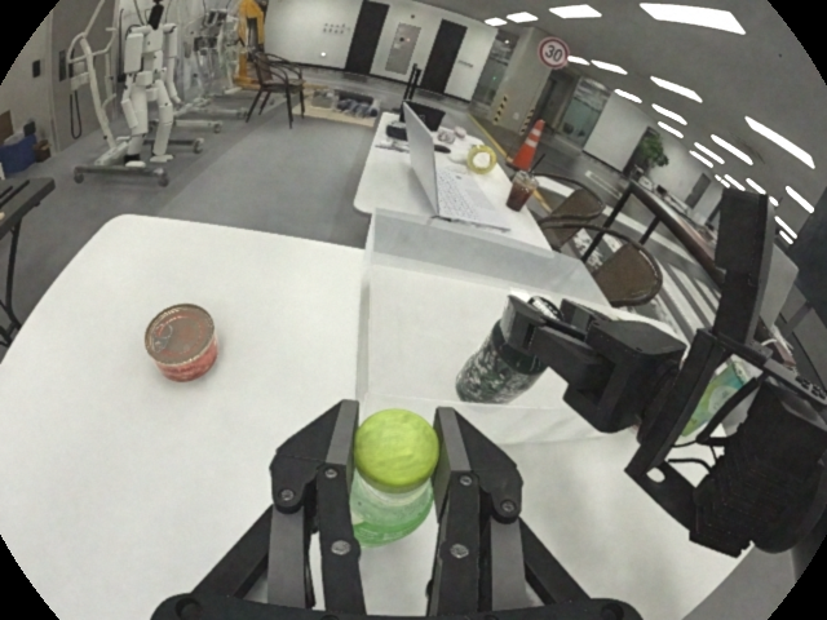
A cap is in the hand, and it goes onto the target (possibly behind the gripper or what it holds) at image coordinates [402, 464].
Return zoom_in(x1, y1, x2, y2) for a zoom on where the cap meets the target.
zoom_in(290, 360, 480, 550)
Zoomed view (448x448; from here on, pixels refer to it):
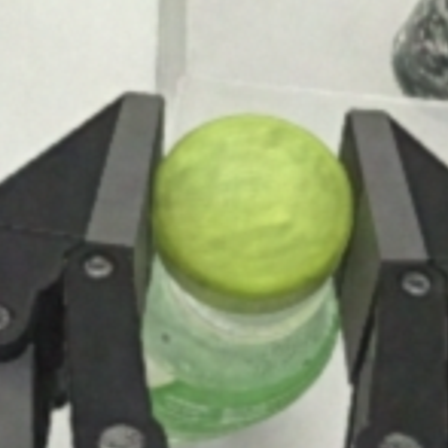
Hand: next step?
Swing the cap's back end 10 degrees right, pivoting on its leading end. Shift the cap 7 mm right and 1 mm up in the image. Then push it straight on.
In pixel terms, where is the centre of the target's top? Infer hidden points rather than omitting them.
[267, 246]
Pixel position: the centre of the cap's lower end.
[249, 223]
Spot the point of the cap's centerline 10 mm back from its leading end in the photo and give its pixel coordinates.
[252, 201]
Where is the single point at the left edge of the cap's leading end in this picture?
[151, 217]
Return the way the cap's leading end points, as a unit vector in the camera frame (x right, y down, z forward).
[-0.10, 0.71, 0.70]
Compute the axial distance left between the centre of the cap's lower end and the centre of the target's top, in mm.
14
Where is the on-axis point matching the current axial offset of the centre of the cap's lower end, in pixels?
[288, 222]
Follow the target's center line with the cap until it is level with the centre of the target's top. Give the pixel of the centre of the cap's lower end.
[230, 247]
